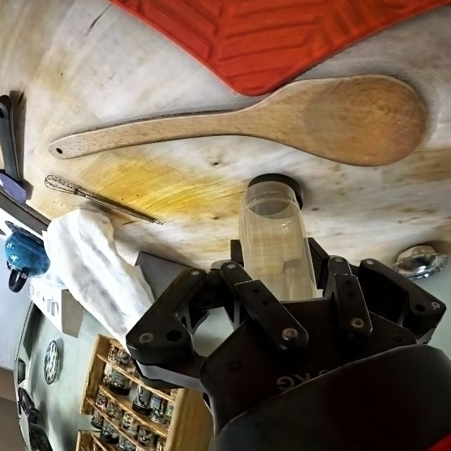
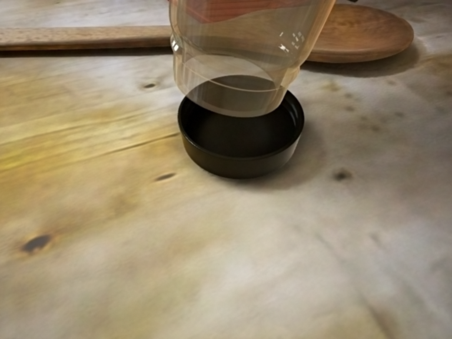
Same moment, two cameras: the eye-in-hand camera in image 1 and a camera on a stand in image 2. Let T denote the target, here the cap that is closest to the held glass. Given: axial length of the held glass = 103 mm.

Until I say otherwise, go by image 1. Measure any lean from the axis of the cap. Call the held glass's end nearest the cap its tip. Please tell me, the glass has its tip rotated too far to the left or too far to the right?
Too far to the left.
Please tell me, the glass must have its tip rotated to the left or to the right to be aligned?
To the right.
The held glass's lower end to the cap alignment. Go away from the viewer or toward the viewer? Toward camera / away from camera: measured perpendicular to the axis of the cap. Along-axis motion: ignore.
Away
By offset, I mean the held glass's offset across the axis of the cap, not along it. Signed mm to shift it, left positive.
-5.3 mm
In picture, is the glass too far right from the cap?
No
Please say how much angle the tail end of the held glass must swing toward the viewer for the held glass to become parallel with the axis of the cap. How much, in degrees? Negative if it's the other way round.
-3
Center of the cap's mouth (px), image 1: [273, 203]
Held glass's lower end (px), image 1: [267, 200]
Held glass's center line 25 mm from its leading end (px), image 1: [271, 227]
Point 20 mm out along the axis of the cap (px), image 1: [271, 223]
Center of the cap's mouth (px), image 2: [240, 110]
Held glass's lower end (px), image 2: [230, 79]
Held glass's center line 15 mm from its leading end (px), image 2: [239, 41]
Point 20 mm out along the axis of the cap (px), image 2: [243, 62]
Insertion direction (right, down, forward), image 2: [0.01, 0.58, 0.81]
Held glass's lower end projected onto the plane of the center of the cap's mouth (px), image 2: [229, 92]
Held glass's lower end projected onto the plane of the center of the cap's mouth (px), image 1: [268, 194]
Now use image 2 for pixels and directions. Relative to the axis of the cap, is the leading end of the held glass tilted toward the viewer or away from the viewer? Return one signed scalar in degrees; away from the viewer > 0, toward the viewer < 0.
-2
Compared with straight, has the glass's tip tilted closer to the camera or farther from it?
Closer to the camera.
